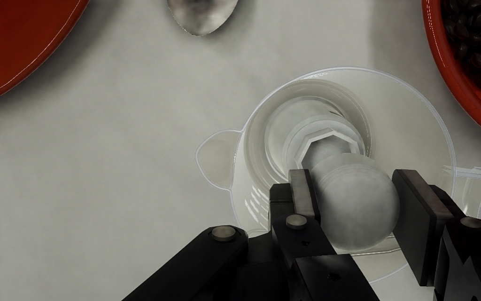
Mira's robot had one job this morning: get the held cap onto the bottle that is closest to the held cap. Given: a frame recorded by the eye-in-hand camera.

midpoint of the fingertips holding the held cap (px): (347, 196)

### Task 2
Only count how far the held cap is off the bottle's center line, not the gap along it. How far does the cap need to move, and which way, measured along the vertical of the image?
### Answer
7.0 mm toward the top

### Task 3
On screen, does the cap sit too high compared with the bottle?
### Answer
No
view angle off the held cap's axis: 17 degrees

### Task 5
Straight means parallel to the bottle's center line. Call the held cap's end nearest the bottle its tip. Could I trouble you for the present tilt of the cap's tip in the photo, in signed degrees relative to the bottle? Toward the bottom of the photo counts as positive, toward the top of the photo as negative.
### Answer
+2°

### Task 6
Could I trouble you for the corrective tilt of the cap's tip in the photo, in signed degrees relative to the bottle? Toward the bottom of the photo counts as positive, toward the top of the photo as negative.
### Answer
-2°
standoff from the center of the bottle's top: 25.3 mm

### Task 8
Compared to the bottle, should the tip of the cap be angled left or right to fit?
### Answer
Left.

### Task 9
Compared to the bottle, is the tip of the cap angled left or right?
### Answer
Right.
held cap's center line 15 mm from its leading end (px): (355, 209)
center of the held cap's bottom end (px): (347, 198)
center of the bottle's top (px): (330, 164)
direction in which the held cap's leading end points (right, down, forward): [0.03, -0.13, 0.99]
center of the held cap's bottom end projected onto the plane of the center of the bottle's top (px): (332, 181)
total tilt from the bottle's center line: 3 degrees
